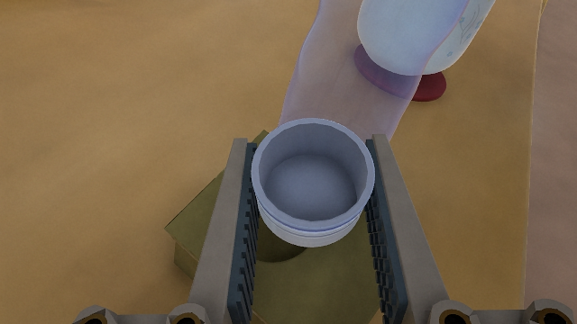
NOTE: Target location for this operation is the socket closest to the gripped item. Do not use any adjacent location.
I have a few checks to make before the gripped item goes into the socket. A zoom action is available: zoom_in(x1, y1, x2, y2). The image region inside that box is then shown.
zoom_in(200, 34, 490, 324)
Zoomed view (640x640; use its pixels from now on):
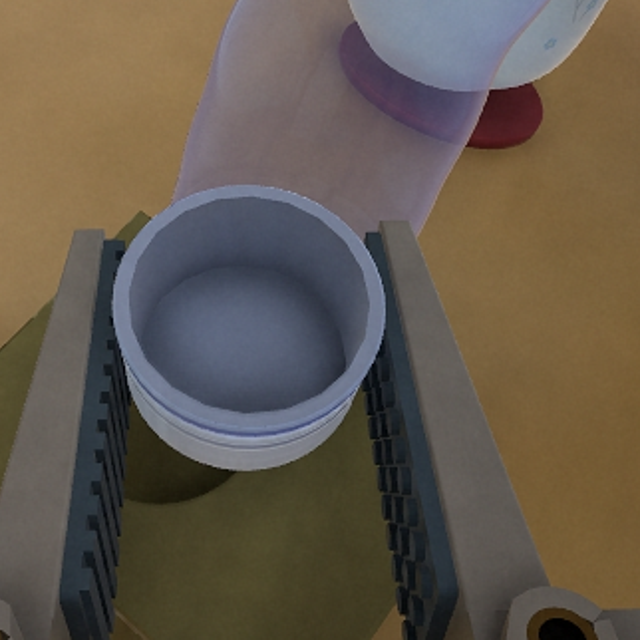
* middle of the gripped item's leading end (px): (241, 361)
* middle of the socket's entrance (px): (160, 398)
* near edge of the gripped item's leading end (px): (241, 473)
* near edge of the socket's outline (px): (155, 504)
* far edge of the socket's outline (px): (164, 304)
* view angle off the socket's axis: 19 deg
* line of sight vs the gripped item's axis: 22 deg
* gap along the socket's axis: 29.7 mm
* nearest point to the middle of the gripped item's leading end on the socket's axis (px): (154, 332)
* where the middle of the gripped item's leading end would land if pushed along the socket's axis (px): (232, 423)
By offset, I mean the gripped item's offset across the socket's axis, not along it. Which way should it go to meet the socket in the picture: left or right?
Left
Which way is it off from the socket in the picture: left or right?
Right
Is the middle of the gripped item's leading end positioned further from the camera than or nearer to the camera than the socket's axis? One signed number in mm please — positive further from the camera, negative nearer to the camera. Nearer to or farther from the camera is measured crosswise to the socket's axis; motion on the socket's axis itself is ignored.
-4.2
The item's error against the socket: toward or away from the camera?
Toward
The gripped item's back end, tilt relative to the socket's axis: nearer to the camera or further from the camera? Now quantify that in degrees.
0 deg
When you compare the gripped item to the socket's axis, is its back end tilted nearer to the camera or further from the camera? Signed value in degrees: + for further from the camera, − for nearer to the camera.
0
